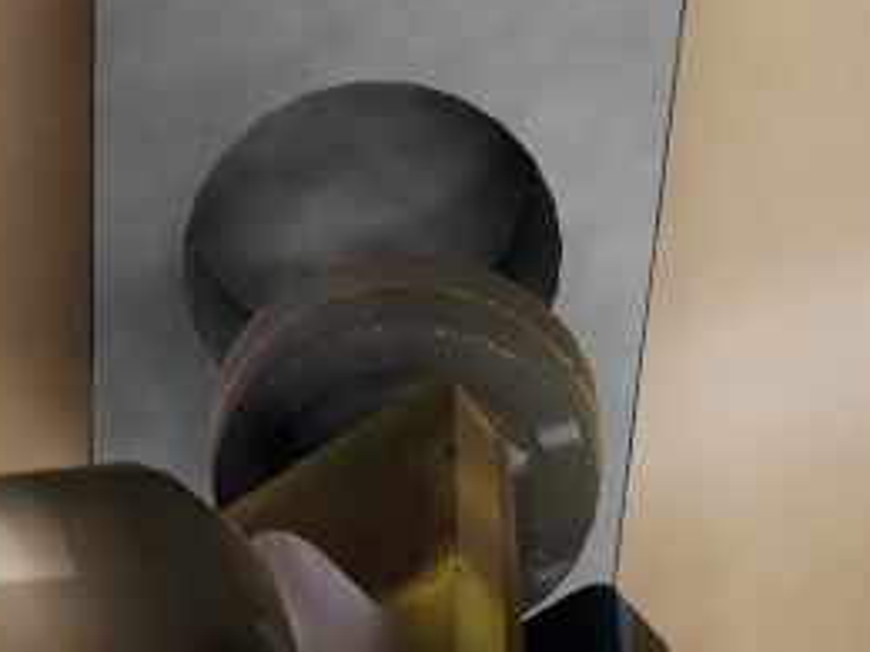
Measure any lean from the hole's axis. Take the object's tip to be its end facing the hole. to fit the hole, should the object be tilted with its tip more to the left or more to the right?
left
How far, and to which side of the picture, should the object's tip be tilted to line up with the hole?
6.2° to the left
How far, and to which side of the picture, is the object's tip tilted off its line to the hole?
6.2° to the right
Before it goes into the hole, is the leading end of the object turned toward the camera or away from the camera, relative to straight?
toward
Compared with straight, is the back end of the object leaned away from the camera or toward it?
Away from the camera
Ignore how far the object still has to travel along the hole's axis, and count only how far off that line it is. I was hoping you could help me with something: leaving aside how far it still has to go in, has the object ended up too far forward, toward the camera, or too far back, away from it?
back
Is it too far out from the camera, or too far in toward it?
Too far out from the camera, 8 mm.
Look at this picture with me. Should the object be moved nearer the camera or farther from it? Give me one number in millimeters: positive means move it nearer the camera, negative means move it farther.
+8 mm
